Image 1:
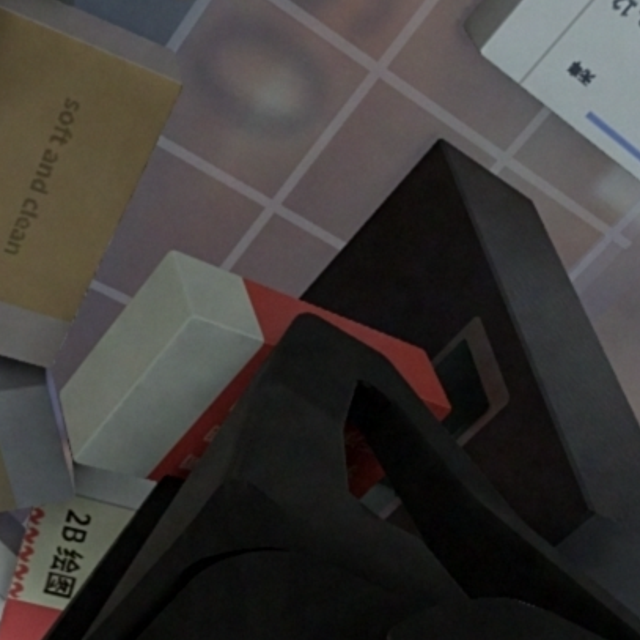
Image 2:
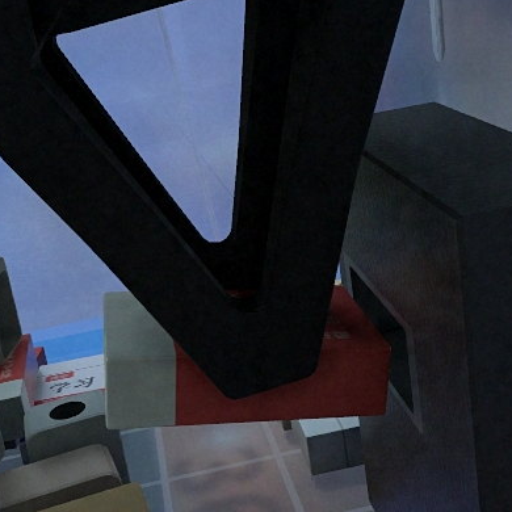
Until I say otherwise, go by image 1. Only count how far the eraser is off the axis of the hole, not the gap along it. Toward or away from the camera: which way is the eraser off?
Away from the camera
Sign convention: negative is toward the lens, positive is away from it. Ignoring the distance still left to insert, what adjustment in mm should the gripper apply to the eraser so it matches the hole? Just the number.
-1
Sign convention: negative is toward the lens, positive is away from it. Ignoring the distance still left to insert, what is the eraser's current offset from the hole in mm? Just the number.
1
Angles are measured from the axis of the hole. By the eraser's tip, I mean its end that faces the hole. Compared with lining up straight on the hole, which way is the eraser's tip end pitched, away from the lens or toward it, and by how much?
Away from the lens, 8.7°
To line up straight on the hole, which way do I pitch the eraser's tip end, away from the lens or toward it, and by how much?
Toward the lens, 8.7°
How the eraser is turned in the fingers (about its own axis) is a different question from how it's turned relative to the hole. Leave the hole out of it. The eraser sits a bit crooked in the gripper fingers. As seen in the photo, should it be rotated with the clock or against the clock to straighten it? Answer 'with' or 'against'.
against
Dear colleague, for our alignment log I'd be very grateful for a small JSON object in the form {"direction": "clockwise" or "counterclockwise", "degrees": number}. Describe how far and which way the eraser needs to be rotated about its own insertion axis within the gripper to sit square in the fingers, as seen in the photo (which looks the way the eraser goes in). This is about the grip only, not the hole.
{"direction": "counterclockwise", "degrees": 1.6}
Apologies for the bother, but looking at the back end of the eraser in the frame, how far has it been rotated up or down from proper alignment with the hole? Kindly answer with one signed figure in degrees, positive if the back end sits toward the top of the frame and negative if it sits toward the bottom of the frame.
-5.9°
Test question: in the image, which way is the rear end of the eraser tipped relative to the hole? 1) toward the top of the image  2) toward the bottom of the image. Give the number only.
2
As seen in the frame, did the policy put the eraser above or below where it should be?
Below
